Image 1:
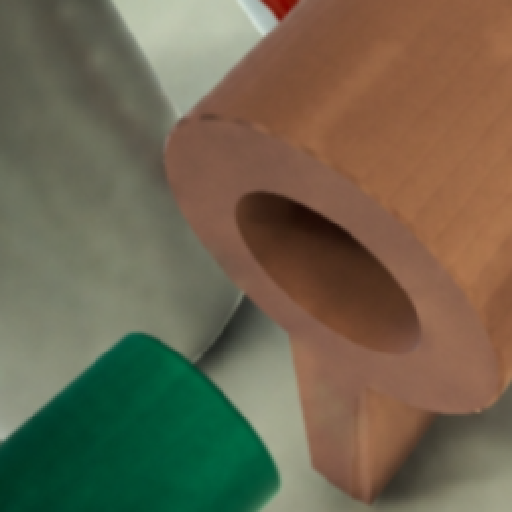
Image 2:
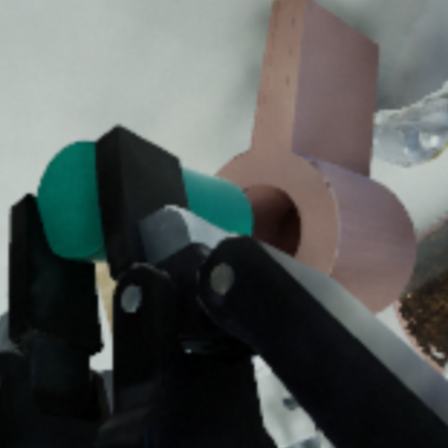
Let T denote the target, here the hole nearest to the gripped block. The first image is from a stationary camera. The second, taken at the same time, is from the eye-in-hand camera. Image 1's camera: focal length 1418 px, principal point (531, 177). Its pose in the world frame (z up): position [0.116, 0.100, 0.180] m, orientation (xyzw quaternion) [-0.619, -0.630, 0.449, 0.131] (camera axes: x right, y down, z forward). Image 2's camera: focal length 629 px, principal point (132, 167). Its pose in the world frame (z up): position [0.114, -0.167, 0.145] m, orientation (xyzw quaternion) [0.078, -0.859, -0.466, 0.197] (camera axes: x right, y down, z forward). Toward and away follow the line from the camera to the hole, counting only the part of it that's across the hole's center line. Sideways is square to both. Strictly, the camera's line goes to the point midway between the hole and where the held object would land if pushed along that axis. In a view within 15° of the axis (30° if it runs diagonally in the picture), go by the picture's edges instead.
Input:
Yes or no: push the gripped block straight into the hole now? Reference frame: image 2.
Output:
No. Swing the gripped block's rear end 7° to the far side, pivoting on its leading end. Then guide it straight in.
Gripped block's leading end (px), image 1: (206, 411)
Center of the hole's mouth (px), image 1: (327, 275)
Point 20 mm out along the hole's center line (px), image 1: (234, 384)
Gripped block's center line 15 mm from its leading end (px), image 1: (116, 494)
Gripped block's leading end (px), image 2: (212, 223)
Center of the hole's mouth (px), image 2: (259, 230)
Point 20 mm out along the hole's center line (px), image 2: (222, 224)
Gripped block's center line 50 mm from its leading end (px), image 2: (106, 204)
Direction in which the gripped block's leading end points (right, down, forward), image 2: [0.62, 0.16, 0.76]
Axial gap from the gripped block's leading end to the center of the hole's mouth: 25 mm
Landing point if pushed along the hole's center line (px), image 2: (259, 232)
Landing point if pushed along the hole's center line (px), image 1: (325, 273)
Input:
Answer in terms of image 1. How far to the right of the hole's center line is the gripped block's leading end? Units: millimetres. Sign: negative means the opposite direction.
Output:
0
